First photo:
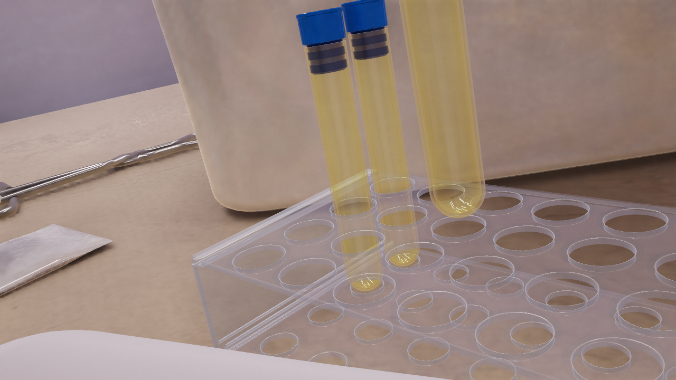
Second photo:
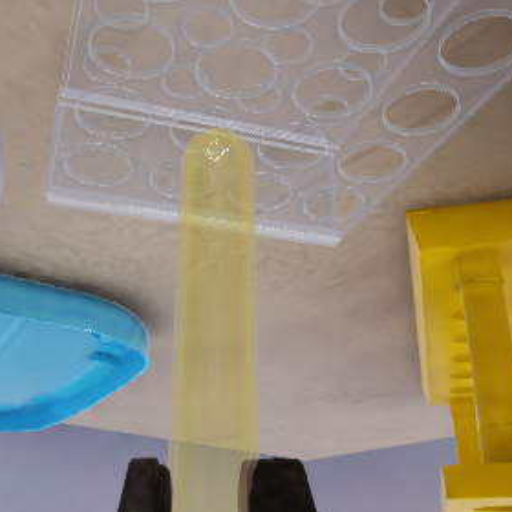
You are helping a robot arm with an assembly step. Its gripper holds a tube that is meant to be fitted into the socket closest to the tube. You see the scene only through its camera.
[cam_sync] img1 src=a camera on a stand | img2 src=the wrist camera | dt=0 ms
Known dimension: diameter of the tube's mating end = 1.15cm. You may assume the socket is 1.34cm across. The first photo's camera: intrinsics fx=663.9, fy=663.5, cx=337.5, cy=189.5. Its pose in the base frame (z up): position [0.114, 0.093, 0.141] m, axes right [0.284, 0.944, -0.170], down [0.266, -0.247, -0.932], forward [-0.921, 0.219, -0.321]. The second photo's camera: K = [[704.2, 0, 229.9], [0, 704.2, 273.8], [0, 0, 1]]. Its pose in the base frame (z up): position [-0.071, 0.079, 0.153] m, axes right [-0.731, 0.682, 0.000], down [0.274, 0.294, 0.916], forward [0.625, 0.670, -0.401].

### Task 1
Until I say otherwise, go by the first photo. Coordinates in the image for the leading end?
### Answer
(460, 215)

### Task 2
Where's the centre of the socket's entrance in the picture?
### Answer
(481, 269)

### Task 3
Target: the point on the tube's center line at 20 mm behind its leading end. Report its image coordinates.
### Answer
(448, 124)

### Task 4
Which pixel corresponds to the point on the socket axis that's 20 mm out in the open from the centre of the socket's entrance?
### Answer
(471, 184)

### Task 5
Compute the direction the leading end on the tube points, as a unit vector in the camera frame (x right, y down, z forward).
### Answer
[0.19, 0.93, 0.32]

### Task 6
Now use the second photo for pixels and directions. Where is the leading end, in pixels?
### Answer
(218, 134)

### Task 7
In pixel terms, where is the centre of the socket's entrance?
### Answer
(236, 73)

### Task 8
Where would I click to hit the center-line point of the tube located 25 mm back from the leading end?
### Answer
(216, 276)

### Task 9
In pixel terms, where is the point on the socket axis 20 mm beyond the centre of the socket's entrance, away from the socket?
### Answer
(236, 173)

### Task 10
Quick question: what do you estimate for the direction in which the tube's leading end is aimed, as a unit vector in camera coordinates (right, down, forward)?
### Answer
[0.01, -0.91, 0.42]

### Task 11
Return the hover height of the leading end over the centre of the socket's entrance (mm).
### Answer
14.1

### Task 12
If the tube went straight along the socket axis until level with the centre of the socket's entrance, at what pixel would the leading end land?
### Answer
(218, 65)

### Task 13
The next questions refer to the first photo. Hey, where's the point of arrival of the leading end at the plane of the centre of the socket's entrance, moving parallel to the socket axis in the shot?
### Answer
(468, 275)

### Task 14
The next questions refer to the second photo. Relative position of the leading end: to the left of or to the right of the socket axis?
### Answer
left

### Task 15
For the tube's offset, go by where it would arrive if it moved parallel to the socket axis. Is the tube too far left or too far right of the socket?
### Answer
left

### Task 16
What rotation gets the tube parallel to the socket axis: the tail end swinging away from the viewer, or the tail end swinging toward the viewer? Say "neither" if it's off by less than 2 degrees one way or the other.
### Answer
neither

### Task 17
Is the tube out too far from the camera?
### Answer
No

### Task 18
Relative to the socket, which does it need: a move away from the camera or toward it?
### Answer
away
